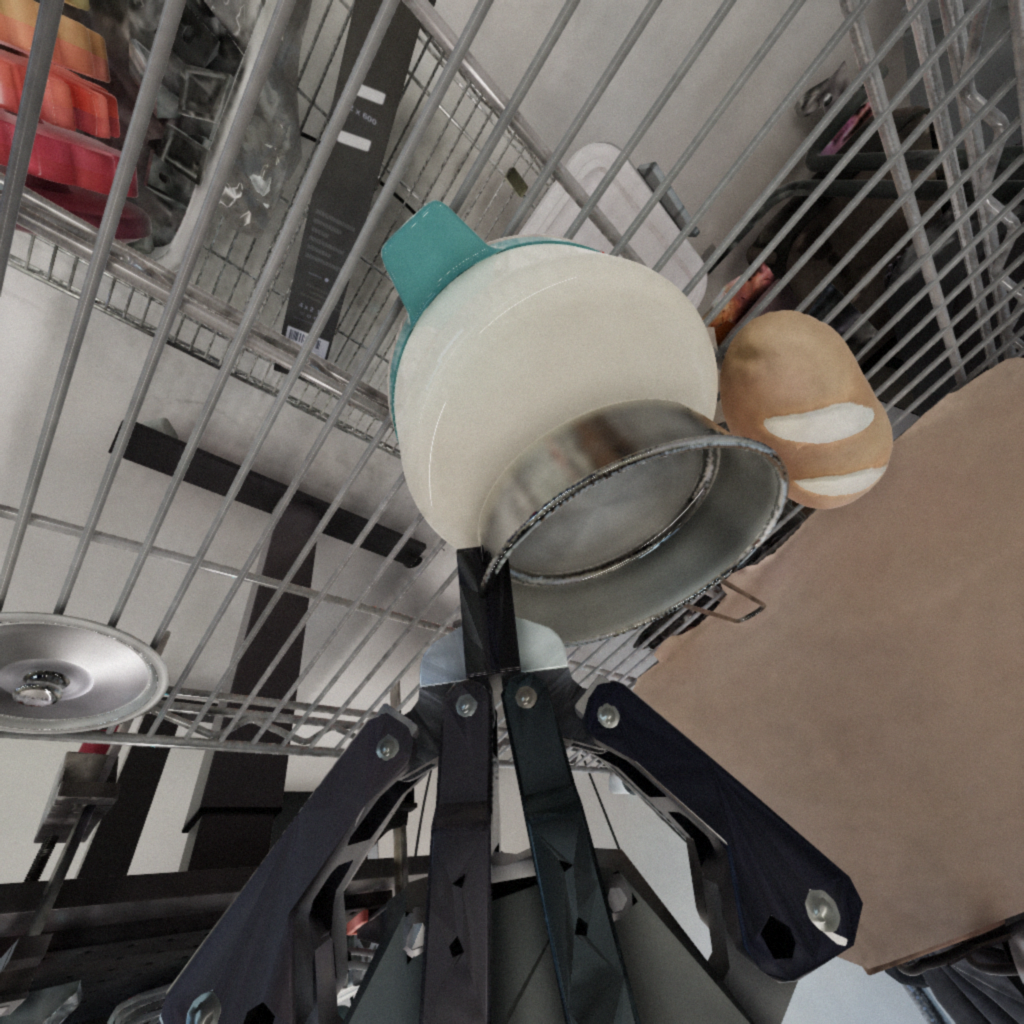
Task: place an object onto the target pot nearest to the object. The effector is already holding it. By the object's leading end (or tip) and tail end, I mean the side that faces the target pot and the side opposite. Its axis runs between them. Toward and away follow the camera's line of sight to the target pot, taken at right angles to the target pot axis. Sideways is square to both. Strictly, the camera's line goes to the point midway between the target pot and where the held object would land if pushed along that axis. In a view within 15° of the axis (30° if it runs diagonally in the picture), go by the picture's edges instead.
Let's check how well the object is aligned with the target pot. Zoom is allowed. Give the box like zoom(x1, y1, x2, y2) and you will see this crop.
zoom(240, 190, 850, 800)
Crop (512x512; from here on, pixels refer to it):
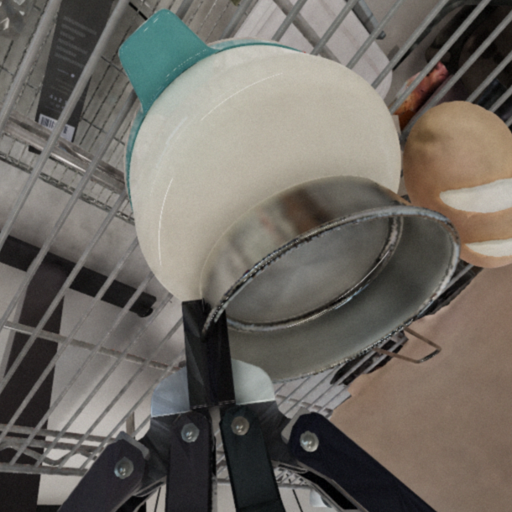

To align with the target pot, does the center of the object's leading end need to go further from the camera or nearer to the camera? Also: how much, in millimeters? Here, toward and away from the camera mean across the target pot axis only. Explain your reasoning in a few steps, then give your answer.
Leading end at (299, 263), target pot at (282, 221)
Gap along the axis ≈ 12.8 mm
Pushed straight on, it lands at (287, 247)
Its miss has a component of 22.6 px further from the camera
Scale that way ≈ 1.77 px/mm
Offset = 22.6 / 1.77 = 12.8 mm
=> 12.8 mm nearer

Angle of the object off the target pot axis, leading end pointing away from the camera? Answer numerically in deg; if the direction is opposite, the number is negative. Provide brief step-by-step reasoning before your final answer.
Leading end at (299, 263)
20 mm back along its center line: (321, 299)
If it were straight, that would be at (322, 292)
The difference has a component of 5.9 px further from the camera
At about 1.71 px/mm, that's 5.9 / 1.71 = 3.5 mm
Its tail end leans asin(3.5 / 20) = 10° that way, so its leading end points nearer to the camera
=> -10

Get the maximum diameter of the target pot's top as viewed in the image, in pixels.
271

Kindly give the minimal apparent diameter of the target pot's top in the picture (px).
213

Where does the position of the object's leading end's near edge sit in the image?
(248, 206)

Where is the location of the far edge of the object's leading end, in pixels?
(332, 300)

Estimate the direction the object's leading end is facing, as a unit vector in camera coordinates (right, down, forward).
[-0.29, -0.72, 0.63]

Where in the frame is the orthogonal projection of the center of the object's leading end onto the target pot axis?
(295, 236)
